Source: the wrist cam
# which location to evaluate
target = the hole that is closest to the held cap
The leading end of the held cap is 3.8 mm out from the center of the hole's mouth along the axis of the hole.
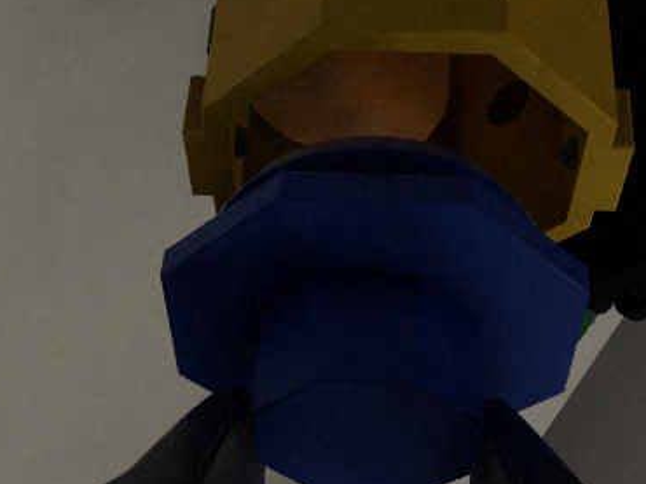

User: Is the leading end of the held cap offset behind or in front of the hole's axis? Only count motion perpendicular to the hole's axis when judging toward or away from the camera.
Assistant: Behind
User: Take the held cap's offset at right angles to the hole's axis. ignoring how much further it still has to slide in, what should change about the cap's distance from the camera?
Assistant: make it closer
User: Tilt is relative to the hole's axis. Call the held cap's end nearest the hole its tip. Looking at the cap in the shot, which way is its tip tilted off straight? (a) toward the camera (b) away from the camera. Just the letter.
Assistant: b
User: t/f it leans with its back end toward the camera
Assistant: true
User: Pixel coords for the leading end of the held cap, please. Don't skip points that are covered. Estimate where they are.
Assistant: (375, 236)
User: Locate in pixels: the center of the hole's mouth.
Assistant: (402, 172)
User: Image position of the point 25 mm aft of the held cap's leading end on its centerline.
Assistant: (367, 413)
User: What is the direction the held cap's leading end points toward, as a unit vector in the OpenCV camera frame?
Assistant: [0.08, -0.79, 0.60]
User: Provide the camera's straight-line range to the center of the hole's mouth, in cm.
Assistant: 14.8 cm
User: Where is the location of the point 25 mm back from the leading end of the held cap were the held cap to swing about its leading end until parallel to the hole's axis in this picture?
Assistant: (366, 421)
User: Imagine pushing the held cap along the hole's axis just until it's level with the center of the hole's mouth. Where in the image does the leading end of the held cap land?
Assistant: (376, 210)
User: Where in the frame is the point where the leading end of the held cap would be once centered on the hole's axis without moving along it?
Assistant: (401, 198)
